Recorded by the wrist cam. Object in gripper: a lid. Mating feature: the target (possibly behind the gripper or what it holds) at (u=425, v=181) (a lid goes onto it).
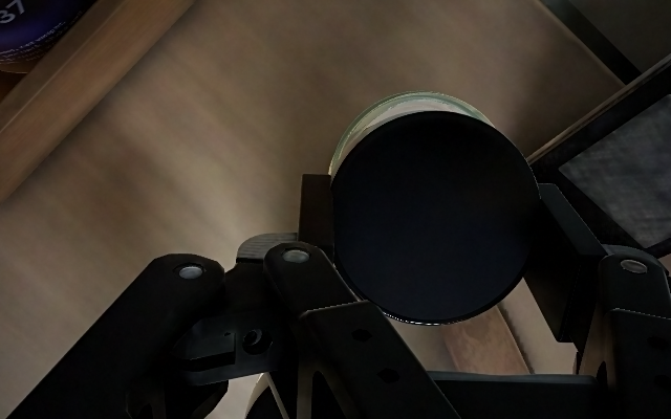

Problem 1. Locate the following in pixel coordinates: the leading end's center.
(425, 213)
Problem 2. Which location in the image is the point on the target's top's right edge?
(514, 181)
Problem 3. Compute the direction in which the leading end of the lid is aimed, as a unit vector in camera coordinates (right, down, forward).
[-0.03, -0.14, 0.99]
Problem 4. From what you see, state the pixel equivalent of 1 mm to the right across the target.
3.9
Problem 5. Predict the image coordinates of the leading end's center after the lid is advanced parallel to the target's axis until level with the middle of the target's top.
(421, 212)
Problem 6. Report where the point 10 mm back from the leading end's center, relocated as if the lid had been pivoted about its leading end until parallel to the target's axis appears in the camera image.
(432, 215)
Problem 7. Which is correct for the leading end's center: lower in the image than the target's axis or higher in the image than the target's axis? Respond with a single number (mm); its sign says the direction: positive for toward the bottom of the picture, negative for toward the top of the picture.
7.9
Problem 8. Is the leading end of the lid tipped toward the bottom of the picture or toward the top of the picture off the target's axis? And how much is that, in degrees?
Up, 5 degrees
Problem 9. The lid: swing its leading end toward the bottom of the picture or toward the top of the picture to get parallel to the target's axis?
Down
